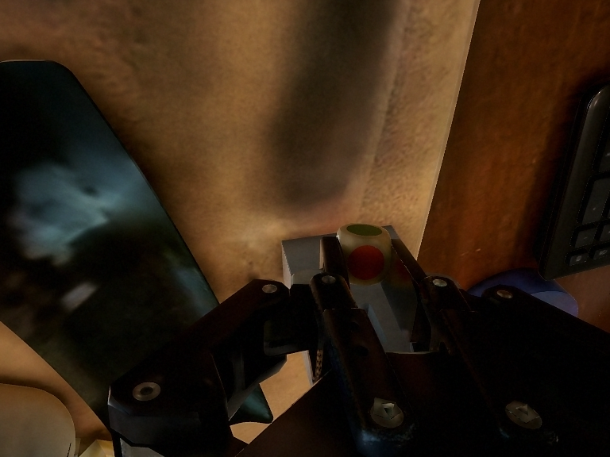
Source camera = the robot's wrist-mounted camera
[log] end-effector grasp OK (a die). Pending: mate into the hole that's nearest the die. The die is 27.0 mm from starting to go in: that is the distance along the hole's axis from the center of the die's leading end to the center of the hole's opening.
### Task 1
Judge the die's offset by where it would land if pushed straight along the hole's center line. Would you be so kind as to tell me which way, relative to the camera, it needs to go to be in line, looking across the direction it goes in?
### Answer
Toward the camera
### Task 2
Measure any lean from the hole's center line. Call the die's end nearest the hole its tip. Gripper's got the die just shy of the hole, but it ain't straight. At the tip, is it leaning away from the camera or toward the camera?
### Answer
Toward
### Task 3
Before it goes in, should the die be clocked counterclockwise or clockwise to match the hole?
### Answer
counterclockwise
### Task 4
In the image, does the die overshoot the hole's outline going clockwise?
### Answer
Yes.
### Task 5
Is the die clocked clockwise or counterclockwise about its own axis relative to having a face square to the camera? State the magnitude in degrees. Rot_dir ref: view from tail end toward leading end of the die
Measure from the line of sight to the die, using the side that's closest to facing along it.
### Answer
counterclockwise, 11°
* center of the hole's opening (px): (354, 325)
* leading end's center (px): (359, 275)
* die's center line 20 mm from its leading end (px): (363, 232)
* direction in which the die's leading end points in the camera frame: [-0.05, 0.95, 0.31]
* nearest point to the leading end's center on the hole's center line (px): (358, 283)
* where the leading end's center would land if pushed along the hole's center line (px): (355, 317)
